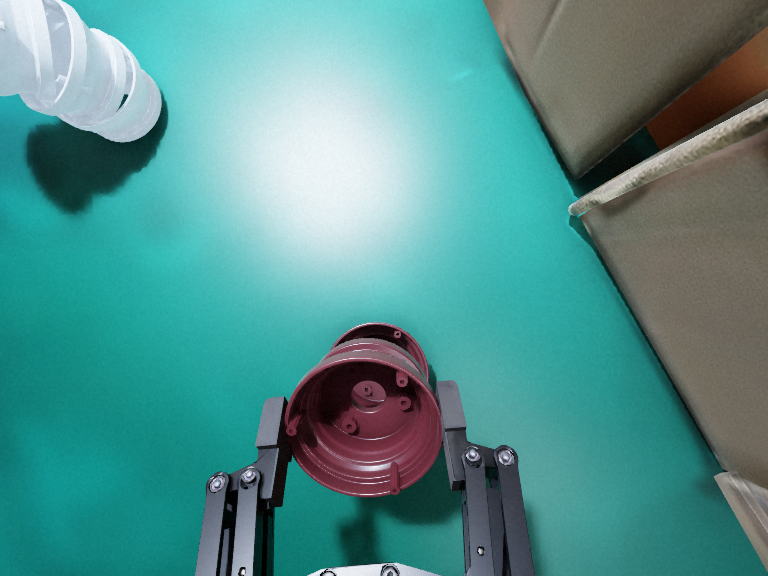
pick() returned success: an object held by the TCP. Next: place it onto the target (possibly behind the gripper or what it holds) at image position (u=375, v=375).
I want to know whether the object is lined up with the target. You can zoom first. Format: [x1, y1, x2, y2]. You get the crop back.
[240, 280, 480, 520]
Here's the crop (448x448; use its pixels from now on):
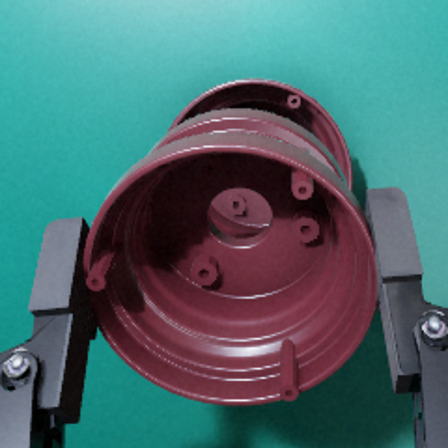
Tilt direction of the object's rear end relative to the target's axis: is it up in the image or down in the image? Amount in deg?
down, 16 deg
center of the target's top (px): (253, 177)
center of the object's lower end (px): (241, 209)
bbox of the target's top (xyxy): [155, 78, 353, 279]
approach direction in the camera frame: [0.04, 0.04, 1.00]
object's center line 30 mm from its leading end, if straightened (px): (227, 251)
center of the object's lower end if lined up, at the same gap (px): (243, 210)
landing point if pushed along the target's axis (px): (251, 177)
